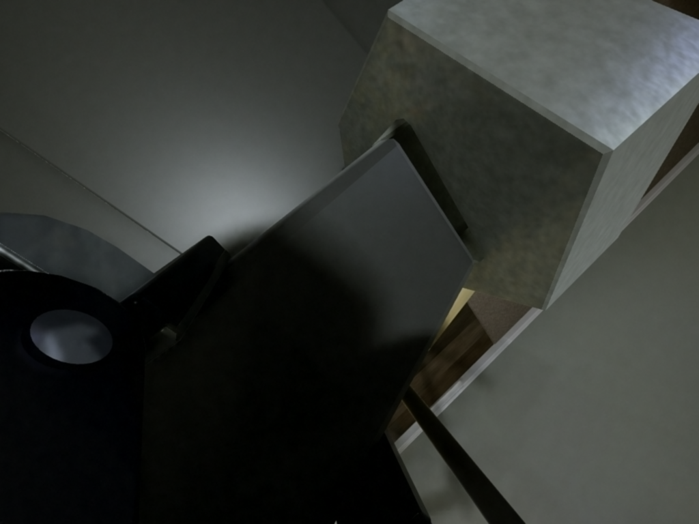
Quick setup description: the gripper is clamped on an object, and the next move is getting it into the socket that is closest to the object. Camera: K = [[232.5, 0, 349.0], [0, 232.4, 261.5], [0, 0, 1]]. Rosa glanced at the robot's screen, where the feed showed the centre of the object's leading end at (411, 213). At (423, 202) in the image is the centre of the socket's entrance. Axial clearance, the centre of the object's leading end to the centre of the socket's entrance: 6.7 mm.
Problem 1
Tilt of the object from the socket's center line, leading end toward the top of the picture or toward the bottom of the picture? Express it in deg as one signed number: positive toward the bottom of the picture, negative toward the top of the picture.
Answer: -8
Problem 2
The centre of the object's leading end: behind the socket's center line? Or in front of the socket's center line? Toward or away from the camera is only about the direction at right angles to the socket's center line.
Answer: behind
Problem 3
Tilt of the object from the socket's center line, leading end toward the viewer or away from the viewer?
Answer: away
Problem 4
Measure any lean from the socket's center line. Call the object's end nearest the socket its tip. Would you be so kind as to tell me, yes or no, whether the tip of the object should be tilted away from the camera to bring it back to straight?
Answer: No
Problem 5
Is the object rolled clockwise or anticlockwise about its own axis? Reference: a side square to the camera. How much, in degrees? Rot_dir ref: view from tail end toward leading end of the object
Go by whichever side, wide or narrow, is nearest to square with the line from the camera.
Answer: clockwise, 21 deg
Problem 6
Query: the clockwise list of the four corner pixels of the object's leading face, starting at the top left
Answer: (351, 171), (395, 133), (477, 260), (422, 267)
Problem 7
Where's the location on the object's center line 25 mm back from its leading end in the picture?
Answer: (381, 249)
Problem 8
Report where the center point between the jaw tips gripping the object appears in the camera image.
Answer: (286, 342)
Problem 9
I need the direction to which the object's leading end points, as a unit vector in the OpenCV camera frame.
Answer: [0.60, -0.66, 0.45]
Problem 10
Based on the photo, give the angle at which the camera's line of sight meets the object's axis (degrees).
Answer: 45 deg
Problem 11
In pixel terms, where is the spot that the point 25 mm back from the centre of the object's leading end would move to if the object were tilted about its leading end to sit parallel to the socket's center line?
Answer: (369, 247)
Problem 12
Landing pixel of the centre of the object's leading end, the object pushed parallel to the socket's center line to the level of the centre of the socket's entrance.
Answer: (422, 205)
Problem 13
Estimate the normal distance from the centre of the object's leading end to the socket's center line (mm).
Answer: 2.5 mm
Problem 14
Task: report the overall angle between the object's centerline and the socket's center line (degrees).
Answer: 20 deg
